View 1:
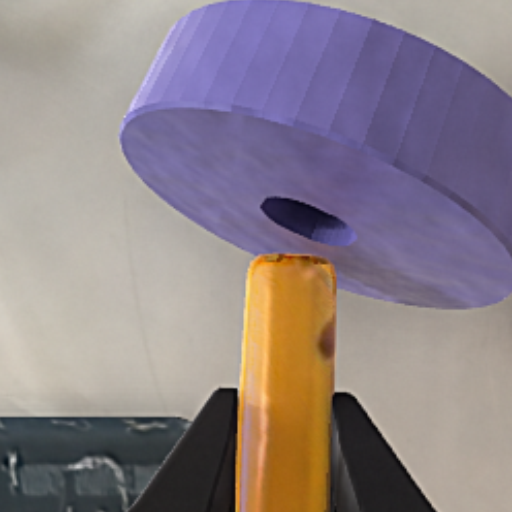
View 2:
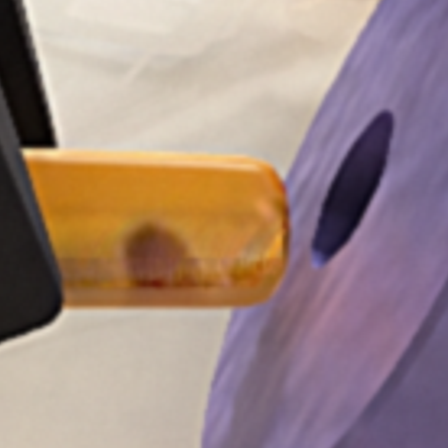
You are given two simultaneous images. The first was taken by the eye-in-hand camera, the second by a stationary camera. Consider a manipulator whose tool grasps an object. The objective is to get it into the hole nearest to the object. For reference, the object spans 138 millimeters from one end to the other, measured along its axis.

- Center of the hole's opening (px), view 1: [307, 222]
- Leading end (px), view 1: [292, 254]
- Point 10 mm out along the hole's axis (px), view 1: [280, 291]
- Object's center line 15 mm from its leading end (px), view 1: [288, 363]
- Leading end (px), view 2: [279, 232]
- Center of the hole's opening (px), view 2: [351, 188]
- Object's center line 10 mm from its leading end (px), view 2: [161, 230]
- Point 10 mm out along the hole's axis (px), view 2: [236, 134]
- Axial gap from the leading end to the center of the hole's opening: 0.0025 m
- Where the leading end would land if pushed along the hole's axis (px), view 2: [305, 244]
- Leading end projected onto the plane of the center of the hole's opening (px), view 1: [298, 238]

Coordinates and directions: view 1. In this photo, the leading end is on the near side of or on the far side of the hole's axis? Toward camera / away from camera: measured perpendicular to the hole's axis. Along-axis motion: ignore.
Far side

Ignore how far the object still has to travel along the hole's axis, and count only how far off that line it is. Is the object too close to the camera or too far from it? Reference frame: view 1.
Too far

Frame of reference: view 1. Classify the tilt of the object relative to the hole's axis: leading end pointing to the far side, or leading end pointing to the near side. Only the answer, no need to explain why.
Near side

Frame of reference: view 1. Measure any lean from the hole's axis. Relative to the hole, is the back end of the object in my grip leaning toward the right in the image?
Yes

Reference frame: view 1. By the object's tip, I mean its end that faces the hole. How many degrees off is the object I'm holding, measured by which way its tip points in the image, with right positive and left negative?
-19°

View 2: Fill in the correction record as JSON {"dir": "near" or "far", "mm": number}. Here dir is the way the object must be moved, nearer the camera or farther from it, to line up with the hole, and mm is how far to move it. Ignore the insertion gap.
{"dir": "near", "mm": 6.2}

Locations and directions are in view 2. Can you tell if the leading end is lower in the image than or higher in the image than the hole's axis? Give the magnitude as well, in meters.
0.0057 m lower

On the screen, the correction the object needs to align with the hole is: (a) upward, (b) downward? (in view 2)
(a) upward
